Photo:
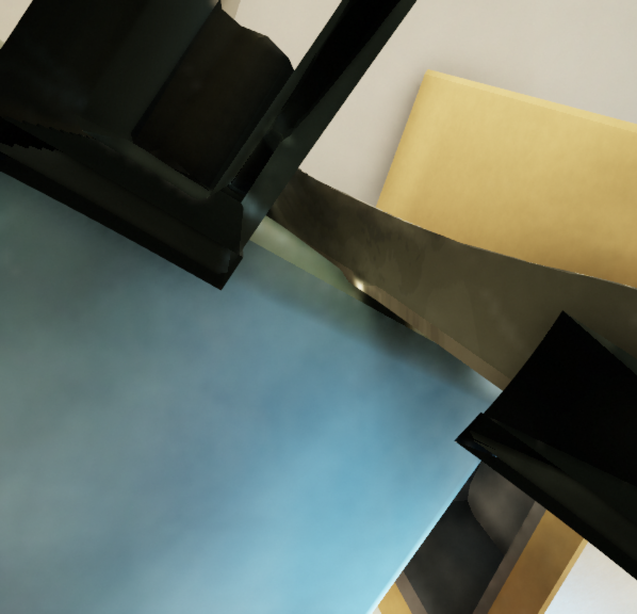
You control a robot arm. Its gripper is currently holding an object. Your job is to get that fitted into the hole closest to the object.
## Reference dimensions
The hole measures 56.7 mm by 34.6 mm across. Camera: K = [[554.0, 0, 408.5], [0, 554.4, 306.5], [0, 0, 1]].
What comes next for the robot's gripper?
Tilt the object's rear end 11 degrees toward the bottom of the picture and 15 degrees away from the viewer, pivoting on its leading end. Twist it 3 degrees clockwise, as seen from its rear end. Move the object 1.8 mm toward the top of the picture and 0.8 mm toward the viewer. Then guide it straight in.
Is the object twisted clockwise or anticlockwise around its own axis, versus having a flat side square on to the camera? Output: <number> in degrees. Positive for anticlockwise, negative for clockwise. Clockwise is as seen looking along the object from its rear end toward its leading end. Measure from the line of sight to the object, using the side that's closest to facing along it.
-29
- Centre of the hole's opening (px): (459,459)
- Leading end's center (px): (377,474)
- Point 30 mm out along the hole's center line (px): (312,465)
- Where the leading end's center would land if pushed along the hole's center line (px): (457,470)
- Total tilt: 18 degrees
